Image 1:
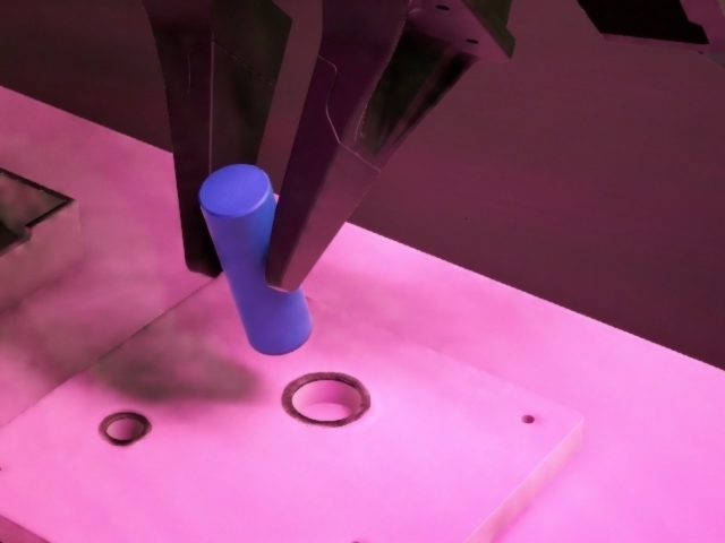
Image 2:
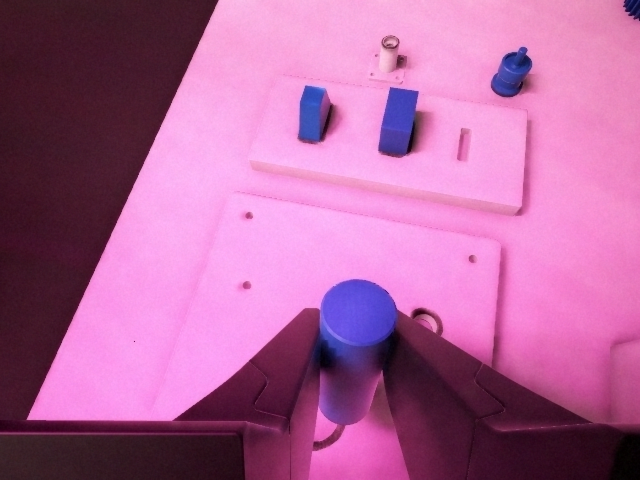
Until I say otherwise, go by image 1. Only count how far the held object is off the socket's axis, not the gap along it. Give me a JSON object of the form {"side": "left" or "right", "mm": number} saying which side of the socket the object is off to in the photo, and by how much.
{"side": "left", "mm": 11}
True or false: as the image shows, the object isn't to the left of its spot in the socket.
False
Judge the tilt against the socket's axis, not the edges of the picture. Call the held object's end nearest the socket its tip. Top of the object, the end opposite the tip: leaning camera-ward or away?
Camera-ward
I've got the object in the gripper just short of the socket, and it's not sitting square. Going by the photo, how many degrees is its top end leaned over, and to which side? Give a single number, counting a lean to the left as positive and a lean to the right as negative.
11°
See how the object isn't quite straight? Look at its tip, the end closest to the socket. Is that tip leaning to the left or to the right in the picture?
Right
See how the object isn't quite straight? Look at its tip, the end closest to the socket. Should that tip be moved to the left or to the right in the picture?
Left
